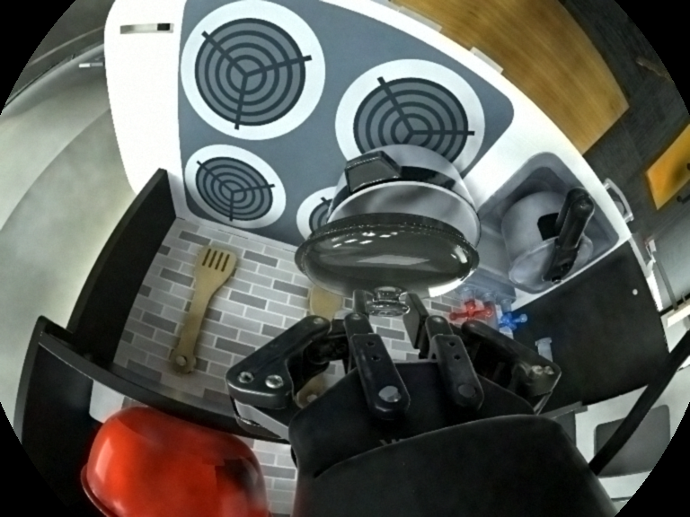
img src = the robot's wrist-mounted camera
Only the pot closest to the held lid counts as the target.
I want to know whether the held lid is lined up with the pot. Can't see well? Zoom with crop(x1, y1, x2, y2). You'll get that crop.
crop(180, 60, 510, 390)
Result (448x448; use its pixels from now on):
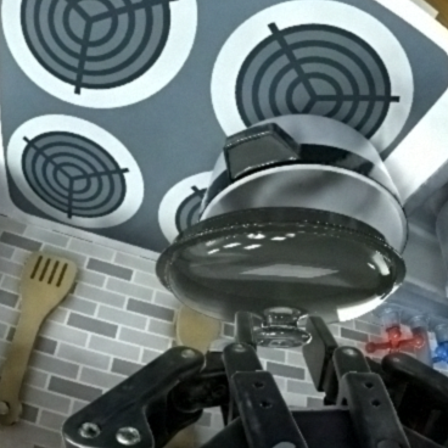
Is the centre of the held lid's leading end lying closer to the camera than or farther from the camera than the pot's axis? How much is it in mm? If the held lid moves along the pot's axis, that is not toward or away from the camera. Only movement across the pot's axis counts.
closer, 16.6 mm
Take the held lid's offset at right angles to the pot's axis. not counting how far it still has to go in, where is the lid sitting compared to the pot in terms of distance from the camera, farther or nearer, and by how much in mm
nearer, 16.6 mm
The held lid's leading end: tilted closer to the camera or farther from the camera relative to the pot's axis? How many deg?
closer, 12.1°
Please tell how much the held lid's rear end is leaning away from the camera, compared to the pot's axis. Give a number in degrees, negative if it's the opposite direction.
12.1
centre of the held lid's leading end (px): [280, 266]
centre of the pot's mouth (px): [302, 249]
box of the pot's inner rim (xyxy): [201, 170, 403, 299]
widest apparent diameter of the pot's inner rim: 201 px
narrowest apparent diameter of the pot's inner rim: 129 px
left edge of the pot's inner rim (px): [203, 251]
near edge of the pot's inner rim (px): [302, 169]
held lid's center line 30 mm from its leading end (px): [280, 324]
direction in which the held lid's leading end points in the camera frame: [0.06, -0.92, 0.38]
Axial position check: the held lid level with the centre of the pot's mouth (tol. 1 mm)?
no
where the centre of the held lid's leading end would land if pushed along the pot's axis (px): [280, 231]
